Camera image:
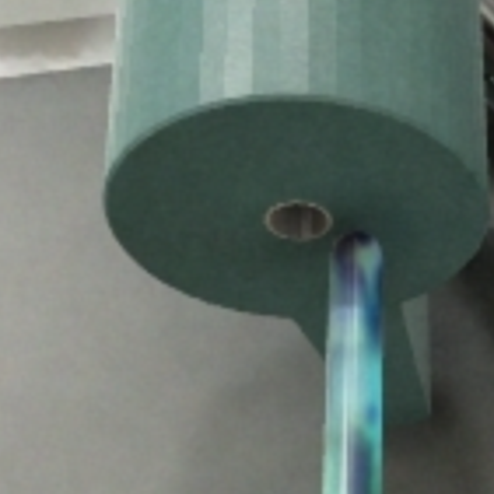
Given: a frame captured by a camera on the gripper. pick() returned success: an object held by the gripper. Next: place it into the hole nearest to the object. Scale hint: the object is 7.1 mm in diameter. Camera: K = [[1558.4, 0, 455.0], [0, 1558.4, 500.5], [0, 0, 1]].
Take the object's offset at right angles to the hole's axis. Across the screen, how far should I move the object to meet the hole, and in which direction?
8 mm to the left
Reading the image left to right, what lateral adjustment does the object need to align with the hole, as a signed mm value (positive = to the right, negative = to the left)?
-8 mm
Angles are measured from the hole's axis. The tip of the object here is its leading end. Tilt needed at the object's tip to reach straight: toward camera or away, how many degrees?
Toward, 6.2°
